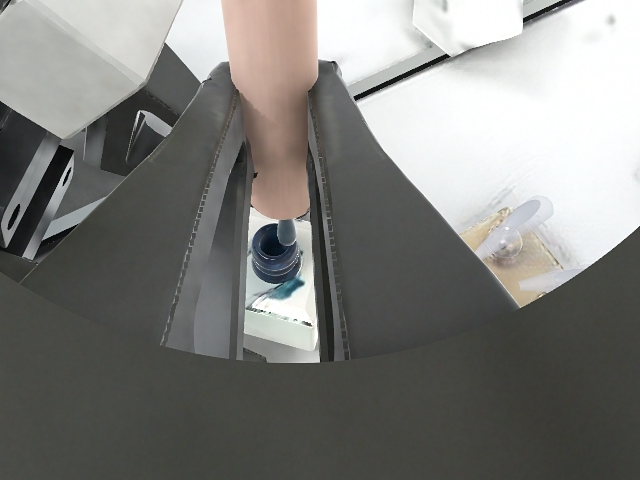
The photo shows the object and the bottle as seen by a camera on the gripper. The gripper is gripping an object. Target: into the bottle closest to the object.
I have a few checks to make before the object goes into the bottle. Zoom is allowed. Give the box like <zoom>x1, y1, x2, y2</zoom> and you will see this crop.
<zoom>230, 190, 340, 300</zoom>
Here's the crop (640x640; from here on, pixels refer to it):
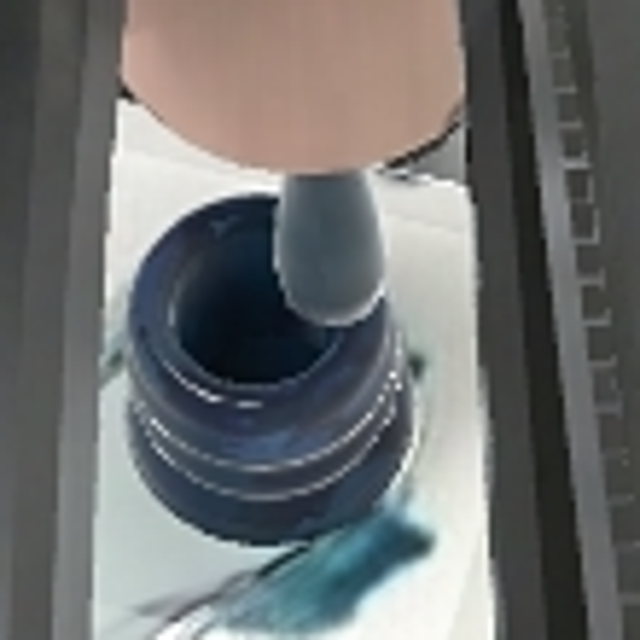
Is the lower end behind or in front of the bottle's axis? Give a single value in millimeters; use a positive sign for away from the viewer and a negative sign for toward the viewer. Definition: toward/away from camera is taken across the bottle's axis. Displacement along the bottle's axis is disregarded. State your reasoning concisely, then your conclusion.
Lower end at (333, 291), bottle at (256, 301)
Gap along the axis ≈ 4.1 mm
Pushed straight in, it lands at (336, 329)
Its miss has a component of 36.8 px toward the viewer
Scale that way ≈ 20.76 px/mm
Offset = 36.8 / 20.76 = 1.8 mm
Answer: -1.8
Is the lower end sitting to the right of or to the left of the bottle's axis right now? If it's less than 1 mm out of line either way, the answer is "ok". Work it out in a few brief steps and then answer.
Lower end at (333, 291), bottle at (256, 301)
Gap along the axis ≈ 4.1 mm
Pushed straight in, it lands at (336, 329)
Its miss has a component of 76.8 px to the right
Scale that way ≈ 22.81 px/mm
Offset = 76.8 / 22.81 = 3.4 mm
Answer: Right
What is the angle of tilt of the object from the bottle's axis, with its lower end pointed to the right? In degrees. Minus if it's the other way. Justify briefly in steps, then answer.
Lower end at (333, 291)
20 mm back along its center line: (316, 59)
If it were straight, that would be at (316, 73)
The difference has a component of 1.4 px to the right
At about 26.3 px/mm, that's 1.4 / 26.3 = 0.1 mm
Its tail end leans asin(0.1 / 20) = 0° that way
Answer: 0
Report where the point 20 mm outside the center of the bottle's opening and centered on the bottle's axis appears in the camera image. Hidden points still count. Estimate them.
(230, 90)
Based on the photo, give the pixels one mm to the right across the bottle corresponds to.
22.8
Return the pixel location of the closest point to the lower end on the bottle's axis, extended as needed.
(251, 261)
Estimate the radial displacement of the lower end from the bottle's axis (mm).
3.8 mm
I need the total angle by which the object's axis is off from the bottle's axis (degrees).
2°
